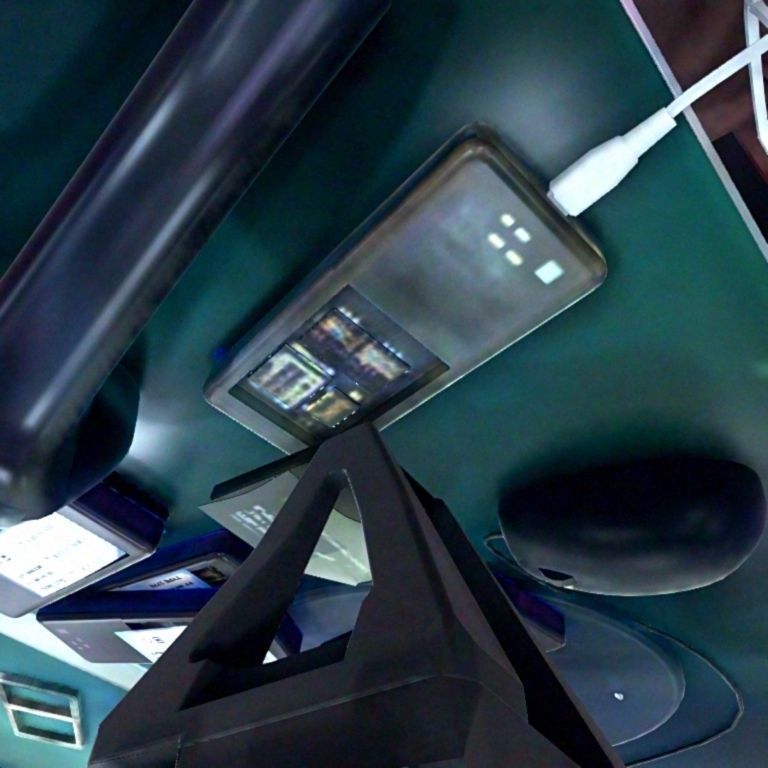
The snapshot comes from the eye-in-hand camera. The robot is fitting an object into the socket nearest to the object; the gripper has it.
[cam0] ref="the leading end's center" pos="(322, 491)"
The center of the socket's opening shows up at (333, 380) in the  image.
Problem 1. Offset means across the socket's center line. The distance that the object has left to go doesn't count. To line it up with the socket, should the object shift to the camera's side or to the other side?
the camera's side
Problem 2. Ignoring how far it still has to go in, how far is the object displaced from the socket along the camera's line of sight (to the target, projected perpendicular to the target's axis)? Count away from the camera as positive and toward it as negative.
+19.6 mm
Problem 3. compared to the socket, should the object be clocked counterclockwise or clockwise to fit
counterclockwise
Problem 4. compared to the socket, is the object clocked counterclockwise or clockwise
clockwise
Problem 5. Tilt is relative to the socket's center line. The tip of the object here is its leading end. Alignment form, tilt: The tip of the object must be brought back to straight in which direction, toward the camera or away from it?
The tip must be brought back 2° away from the camera.
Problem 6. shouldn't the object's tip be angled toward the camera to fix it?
no
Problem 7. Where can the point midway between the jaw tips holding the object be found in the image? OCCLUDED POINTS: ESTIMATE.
(386, 472)
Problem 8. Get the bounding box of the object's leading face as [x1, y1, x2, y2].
[213, 424, 438, 543]
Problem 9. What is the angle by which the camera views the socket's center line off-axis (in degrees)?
45°
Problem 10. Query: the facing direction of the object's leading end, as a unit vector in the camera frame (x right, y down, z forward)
[0.13, -0.70, 0.70]
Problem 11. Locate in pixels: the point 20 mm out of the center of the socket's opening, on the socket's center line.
(319, 433)
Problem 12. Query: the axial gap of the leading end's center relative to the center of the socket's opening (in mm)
23.0 mm
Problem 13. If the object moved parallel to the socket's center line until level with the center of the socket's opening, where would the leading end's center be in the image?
(337, 429)
